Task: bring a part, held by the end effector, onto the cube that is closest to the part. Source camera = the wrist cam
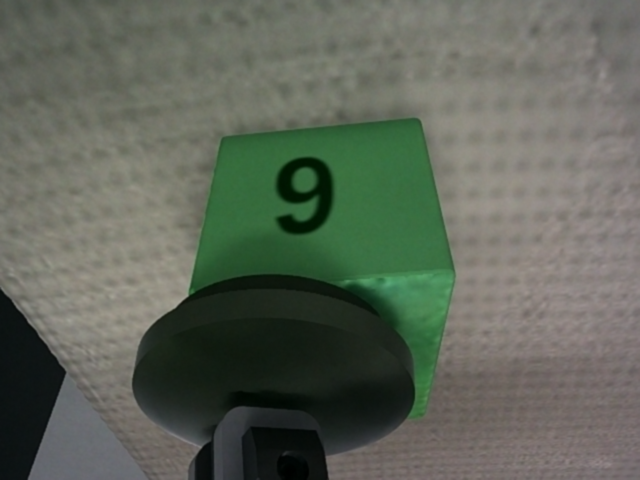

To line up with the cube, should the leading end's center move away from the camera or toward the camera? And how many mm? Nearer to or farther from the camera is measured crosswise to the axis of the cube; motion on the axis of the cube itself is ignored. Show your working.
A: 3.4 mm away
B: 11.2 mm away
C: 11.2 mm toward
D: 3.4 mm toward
Leading end at [278, 347], cube at [315, 366]
Gap along the axis ≈ 1.9 mm
Pushed straight on, it lands at [278, 341]
Its miss has a component of 24.1 px toward the camera
Scale that way ≈ 2.16 px/mm
Offset = 24.1 / 2.16 = 11.2 mm
Answer: B
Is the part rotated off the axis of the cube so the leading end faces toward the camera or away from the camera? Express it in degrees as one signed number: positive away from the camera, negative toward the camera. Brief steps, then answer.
If it were straight, the part would be seen about 56° from end-on
It's seen about 56° from end-on
Its back end leans 56 - 56 = 0°
Answer: 0
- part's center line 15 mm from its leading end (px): [274, 401]
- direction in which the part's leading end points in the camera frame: [0.01, -0.72, 0.70]
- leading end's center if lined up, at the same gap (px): [315, 372]
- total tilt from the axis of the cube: 1°
